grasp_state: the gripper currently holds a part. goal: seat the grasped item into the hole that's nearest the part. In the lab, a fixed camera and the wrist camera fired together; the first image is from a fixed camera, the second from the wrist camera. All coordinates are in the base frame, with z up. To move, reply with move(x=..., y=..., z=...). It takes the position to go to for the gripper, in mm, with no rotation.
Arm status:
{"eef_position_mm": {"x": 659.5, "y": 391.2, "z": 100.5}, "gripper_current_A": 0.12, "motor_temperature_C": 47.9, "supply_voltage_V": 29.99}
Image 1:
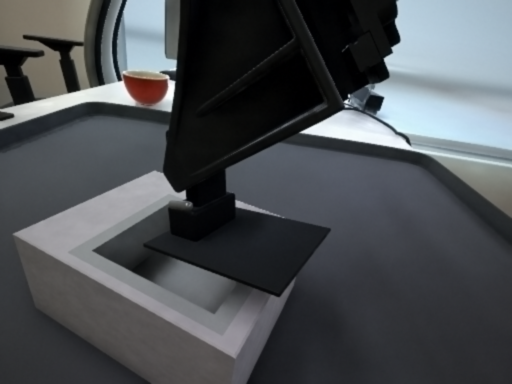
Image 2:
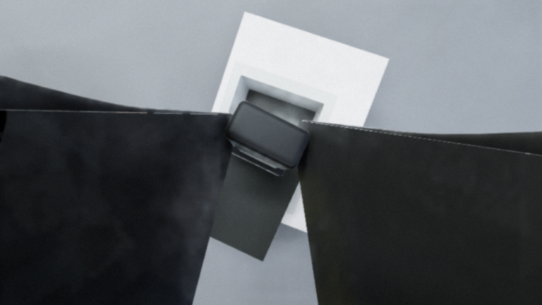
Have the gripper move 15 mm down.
move(x=659.5, y=391.2, z=85.5)

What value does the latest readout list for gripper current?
0.12 A
